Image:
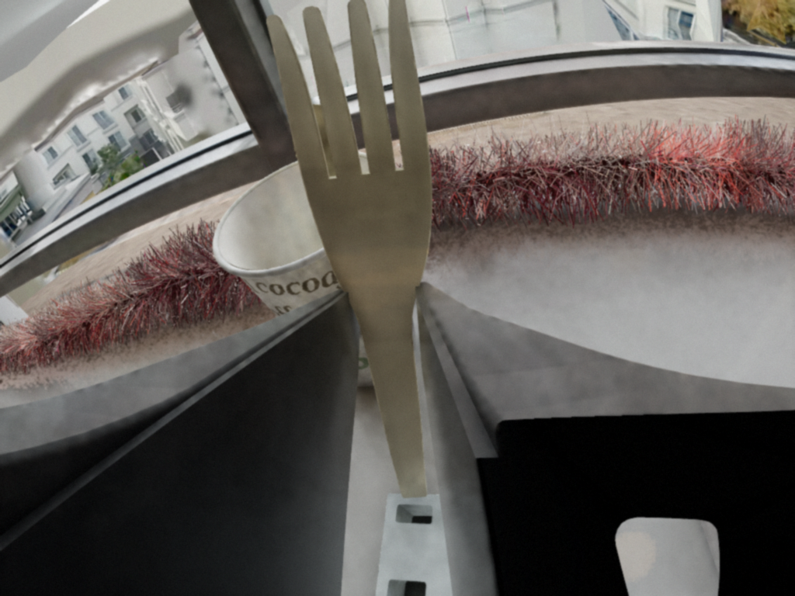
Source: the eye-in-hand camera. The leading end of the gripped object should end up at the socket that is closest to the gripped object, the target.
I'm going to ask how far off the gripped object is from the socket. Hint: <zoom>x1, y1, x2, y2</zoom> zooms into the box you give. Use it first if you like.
<zoom>380, 460, 480, 560</zoom>
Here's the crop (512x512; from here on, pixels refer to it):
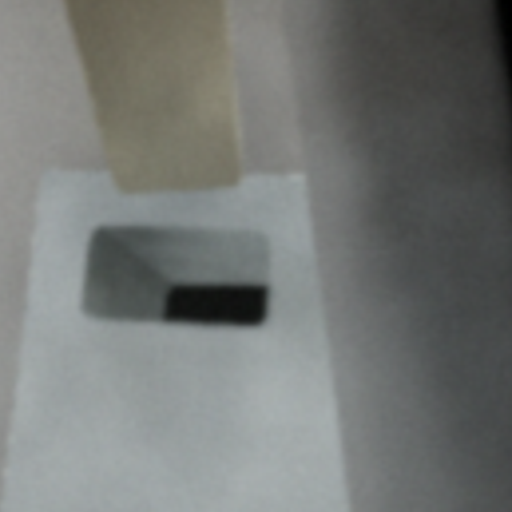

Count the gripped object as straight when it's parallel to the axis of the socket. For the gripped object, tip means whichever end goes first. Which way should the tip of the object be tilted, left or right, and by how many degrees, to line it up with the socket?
Right, 9 degrees

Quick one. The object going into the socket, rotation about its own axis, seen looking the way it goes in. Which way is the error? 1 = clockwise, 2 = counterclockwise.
2

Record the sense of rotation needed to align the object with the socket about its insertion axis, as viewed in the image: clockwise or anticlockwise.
clockwise

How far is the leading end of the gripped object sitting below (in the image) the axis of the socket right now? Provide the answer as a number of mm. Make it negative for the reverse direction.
-6.4

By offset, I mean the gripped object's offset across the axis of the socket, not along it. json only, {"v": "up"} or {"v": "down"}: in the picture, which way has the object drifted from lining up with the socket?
{"v": "up"}

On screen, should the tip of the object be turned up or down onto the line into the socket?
up
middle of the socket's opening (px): (176, 274)
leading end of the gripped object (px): (179, 172)
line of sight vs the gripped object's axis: 24°
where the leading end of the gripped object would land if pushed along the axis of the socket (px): (200, 194)
